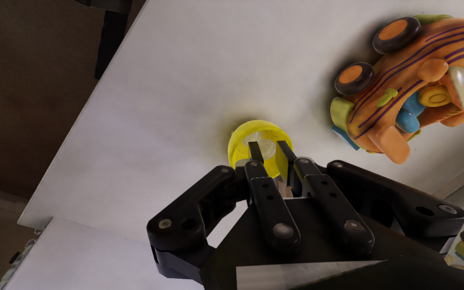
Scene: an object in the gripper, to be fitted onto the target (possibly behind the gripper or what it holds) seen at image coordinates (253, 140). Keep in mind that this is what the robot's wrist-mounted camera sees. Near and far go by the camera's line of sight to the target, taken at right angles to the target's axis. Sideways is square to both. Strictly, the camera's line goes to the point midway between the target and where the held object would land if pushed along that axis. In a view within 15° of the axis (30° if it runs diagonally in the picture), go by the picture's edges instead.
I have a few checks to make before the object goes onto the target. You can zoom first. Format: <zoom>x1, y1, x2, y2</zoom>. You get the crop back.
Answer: <zoom>220, 100, 320, 200</zoom>
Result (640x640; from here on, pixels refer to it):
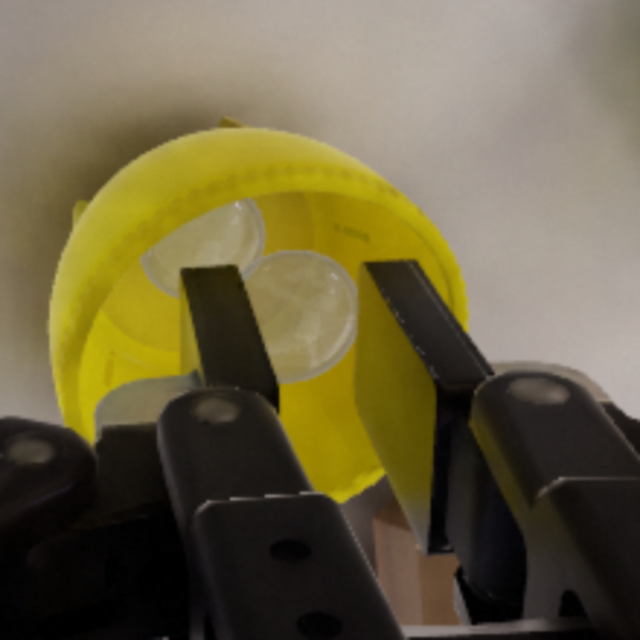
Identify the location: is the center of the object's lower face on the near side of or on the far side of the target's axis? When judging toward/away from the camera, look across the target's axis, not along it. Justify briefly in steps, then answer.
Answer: Leading end at (285, 306), target at (211, 257)
Gap along the axis ≈ 23.7 mm
Pushed straight on, it lands at (233, 227)
Its miss has a component of 13.7 px to the near side
Scale that way ≈ 5.6 px/mm
Offset = 13.7 / 5.6 = 2.4 mm
=> near side
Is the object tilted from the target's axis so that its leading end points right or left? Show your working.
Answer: Leading end at (285, 306)
10 mm back along its center line: (299, 351)
If it were straight, that would be at (311, 346)
The difference has a component of 13.2 px left
At about 7.9 px/mm, that's 13.2 / 7.9 = 1.7 mm
Its tail end leans asin(1.7 / 10) = 10° that way, so its leading end points right
=> right
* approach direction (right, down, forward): [-0.19, -0.49, 0.85]
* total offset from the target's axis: 5.7 mm
